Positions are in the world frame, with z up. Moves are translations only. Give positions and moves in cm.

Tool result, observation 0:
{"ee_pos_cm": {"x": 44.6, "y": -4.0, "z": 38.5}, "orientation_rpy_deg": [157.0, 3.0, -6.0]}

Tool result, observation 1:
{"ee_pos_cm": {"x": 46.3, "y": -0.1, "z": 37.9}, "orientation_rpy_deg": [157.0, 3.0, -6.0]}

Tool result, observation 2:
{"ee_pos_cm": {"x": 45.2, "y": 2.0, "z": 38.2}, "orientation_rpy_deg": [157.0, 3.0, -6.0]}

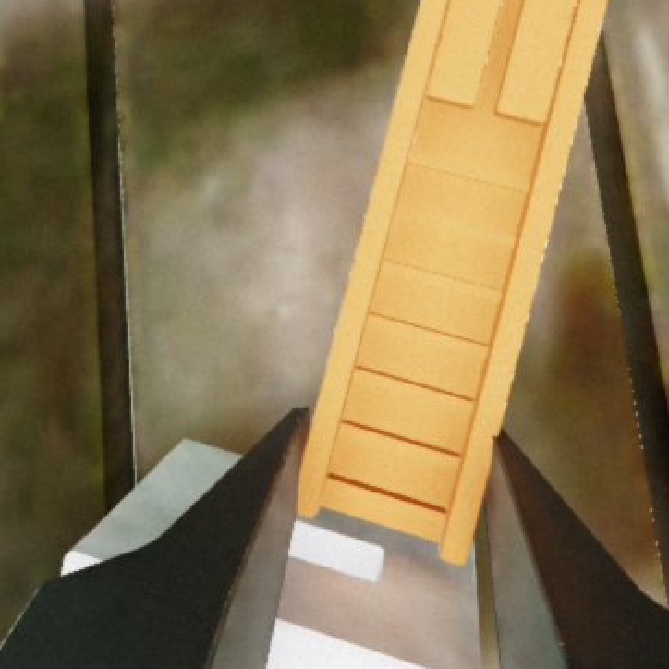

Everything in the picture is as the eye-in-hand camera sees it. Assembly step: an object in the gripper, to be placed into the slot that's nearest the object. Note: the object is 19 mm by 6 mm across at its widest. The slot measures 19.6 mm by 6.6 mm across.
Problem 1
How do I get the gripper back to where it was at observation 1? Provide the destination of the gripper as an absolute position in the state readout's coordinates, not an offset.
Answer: {"x": 46.3, "y": -0.1, "z": 37.9}
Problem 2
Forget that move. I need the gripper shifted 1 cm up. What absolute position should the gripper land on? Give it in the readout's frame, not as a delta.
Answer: {"x": 45.2, "y": 2.0, "z": 39.2}
